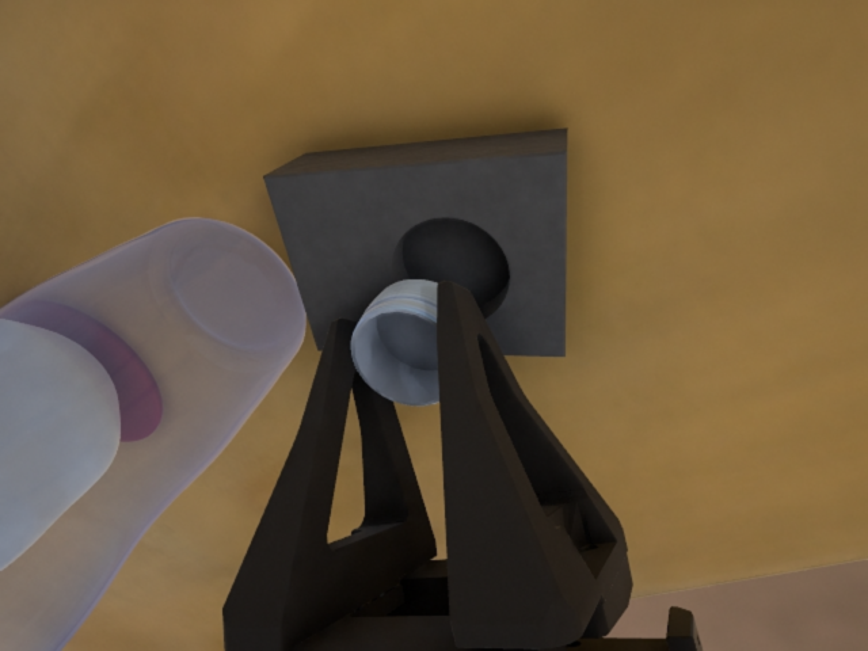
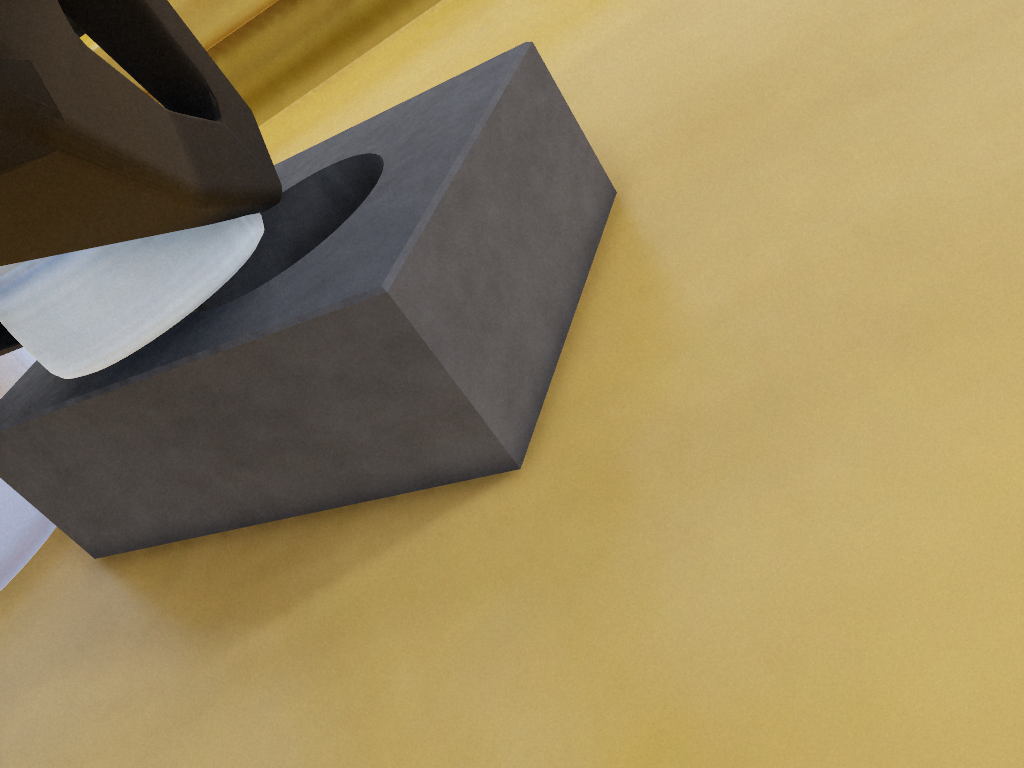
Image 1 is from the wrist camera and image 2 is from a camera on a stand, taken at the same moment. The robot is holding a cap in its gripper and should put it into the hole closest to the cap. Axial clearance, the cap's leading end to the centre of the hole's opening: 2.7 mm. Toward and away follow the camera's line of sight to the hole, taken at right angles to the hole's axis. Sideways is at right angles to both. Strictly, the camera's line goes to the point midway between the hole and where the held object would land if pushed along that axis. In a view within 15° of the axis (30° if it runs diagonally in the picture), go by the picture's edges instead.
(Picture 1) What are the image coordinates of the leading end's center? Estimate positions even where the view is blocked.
(423,326)
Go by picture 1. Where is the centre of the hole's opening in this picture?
(449,275)
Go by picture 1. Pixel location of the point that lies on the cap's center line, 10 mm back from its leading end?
(414,343)
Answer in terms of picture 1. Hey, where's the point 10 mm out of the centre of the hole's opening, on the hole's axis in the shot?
(441,292)
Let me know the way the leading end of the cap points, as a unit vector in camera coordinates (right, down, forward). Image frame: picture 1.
[0.26, -0.48, 0.84]
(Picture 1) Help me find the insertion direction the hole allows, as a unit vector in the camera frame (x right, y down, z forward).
[0.23, -0.53, 0.81]
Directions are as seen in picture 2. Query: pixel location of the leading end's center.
(167,301)
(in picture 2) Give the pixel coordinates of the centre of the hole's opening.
(280,229)
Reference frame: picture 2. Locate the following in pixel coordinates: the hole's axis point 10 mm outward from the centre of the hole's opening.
(233,170)
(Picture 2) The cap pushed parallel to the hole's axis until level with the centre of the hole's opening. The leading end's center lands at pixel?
(181,317)
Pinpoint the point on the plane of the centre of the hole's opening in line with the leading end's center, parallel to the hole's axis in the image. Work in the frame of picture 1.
(426,322)
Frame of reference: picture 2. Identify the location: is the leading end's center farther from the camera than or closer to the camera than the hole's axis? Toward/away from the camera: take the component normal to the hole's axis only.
closer
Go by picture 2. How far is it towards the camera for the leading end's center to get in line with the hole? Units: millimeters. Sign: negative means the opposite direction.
-4.1
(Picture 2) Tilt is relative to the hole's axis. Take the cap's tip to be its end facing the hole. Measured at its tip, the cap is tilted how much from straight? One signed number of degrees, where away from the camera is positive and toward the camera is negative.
-3°
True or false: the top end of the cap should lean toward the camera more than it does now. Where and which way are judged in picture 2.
True
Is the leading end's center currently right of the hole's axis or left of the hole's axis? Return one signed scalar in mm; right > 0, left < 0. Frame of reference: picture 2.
-17.8
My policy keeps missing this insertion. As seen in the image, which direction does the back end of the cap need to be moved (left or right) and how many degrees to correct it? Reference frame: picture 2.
Left, 2 degrees
